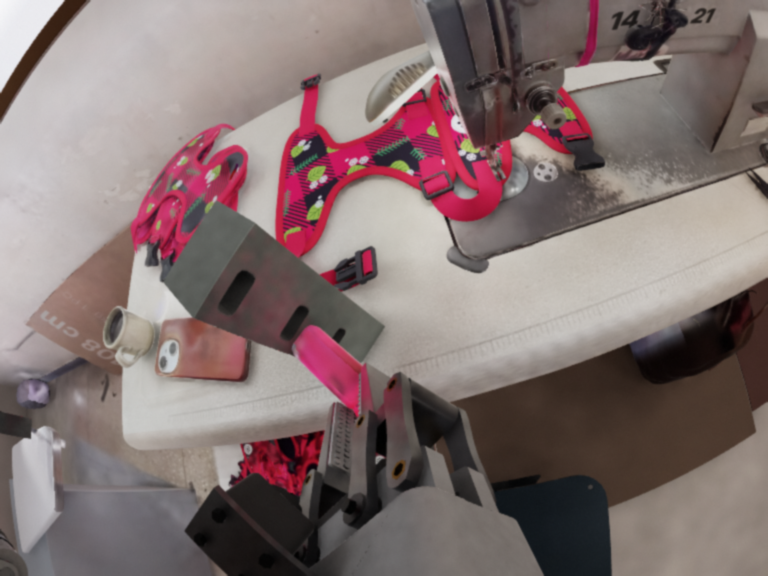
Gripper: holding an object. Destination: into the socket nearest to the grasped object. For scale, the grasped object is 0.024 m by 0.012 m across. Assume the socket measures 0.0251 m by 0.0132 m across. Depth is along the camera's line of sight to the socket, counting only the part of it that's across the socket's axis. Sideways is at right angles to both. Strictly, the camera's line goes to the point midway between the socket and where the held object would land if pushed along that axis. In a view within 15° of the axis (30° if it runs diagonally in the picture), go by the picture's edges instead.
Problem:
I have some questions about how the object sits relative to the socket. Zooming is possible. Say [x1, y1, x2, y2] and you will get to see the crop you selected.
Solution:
[250, 250, 400, 400]
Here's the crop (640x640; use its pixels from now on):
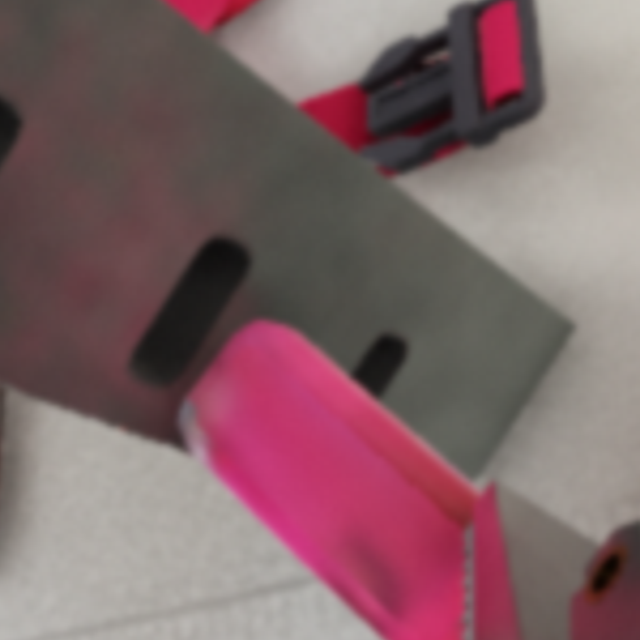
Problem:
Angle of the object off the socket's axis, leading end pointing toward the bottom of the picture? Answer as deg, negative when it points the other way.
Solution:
-5
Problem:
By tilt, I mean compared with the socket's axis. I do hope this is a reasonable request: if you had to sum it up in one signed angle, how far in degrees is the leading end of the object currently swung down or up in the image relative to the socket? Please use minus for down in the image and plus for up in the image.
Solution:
+5°
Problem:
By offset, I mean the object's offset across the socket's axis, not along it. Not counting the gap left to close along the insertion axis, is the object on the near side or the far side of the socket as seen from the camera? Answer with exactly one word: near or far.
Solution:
far
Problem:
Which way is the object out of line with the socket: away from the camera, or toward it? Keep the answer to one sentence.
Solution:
It is out of line away from the camera.
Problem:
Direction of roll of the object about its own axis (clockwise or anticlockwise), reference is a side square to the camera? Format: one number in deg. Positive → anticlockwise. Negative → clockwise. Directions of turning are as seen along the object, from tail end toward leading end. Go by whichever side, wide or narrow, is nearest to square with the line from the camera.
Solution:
11
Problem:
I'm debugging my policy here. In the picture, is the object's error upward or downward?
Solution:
Downward
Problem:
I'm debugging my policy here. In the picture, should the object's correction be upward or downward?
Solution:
Upward
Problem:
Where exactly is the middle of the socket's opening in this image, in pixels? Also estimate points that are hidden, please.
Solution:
(190, 312)
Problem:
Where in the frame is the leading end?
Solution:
(222, 371)
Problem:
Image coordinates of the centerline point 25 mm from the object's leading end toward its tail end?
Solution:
(327, 470)
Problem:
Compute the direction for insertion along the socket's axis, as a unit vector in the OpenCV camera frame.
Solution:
[-0.77, -0.43, 0.46]
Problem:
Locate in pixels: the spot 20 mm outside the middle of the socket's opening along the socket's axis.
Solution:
(280, 380)
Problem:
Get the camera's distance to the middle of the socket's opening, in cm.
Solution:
23.1 cm
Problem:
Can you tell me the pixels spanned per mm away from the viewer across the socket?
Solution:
4.0
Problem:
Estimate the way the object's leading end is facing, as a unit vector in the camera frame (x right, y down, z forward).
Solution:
[-0.72, -0.50, 0.48]
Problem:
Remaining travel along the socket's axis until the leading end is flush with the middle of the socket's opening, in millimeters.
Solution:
4.9 mm
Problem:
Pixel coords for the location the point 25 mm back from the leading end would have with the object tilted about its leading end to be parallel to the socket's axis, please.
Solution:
(336, 458)
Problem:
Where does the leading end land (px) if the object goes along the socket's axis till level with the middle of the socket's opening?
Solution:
(201, 355)
